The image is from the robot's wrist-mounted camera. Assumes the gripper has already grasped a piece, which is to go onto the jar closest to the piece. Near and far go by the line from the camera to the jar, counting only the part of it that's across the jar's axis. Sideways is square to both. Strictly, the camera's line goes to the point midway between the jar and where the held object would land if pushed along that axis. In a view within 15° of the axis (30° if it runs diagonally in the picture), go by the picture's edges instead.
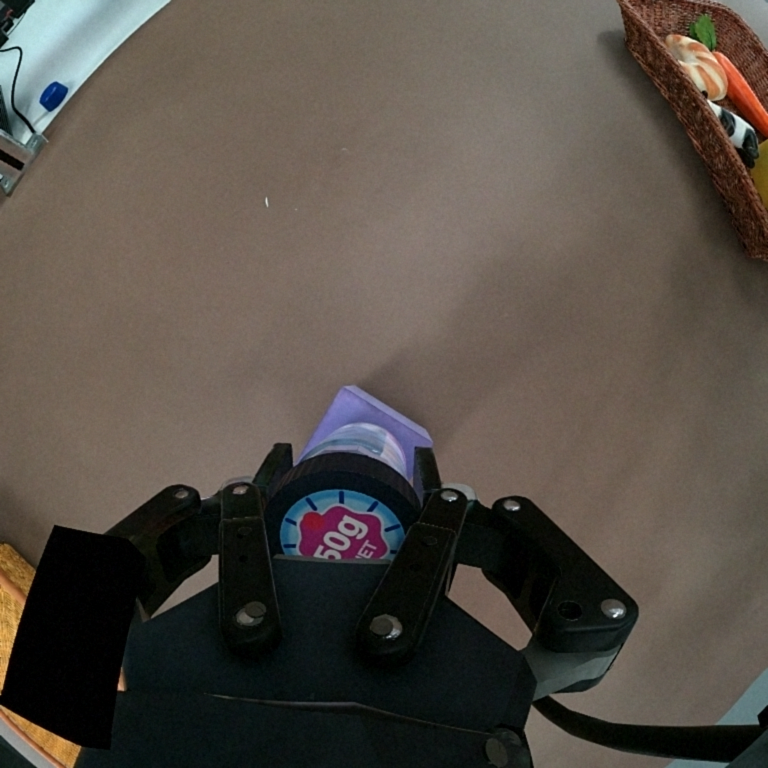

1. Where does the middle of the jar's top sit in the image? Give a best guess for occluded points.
(343, 508)

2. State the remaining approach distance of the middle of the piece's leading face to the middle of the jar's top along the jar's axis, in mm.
11.2 mm

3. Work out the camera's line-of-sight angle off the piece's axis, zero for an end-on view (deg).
34°

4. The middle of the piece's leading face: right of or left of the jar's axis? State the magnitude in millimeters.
Right, 2.3 mm

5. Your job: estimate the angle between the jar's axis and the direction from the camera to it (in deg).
20°

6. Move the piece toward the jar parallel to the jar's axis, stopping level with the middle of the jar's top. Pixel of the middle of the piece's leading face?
(349, 510)

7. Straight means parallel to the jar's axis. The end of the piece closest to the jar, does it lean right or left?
It leans left.

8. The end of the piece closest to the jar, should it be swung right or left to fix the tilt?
It should be swung right.

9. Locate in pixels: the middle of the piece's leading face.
(345, 520)

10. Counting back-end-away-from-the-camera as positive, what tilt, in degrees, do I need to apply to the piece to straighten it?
-11 degrees

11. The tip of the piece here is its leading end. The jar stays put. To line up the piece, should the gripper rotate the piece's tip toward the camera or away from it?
Rotate the tip 11° away from the camera.
